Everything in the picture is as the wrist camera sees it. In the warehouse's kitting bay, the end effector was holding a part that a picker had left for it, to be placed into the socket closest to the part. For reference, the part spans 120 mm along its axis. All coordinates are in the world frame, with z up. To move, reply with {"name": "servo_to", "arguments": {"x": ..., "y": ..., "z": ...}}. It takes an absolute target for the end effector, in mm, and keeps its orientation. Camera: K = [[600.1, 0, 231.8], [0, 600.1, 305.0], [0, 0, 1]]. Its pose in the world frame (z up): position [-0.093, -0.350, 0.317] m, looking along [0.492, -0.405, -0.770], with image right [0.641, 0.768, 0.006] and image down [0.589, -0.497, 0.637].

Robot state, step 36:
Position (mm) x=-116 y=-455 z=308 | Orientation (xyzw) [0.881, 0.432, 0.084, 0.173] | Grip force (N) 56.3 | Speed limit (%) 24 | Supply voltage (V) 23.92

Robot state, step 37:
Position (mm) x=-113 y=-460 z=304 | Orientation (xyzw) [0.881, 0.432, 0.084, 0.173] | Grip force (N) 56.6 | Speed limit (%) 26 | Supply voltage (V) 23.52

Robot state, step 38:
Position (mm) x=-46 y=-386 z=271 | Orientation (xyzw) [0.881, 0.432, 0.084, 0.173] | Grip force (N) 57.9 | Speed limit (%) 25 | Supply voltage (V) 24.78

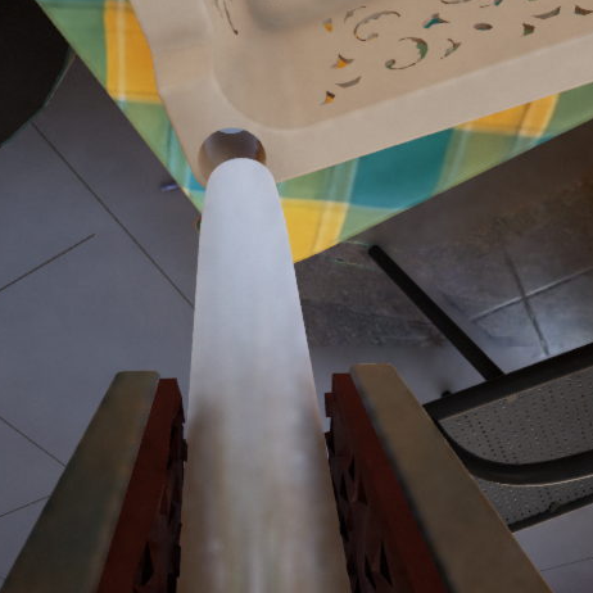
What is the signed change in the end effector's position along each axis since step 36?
x=70 y=69 z=-37
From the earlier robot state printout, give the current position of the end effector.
x=-46 y=-386 z=271
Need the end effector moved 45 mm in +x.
{"name": "servo_to", "arguments": {"x": -1, "y": -386, "z": 271}}
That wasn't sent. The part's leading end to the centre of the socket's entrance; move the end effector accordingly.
{"name": "servo_to", "arguments": {"x": -47, "y": -388, "z": 256}}
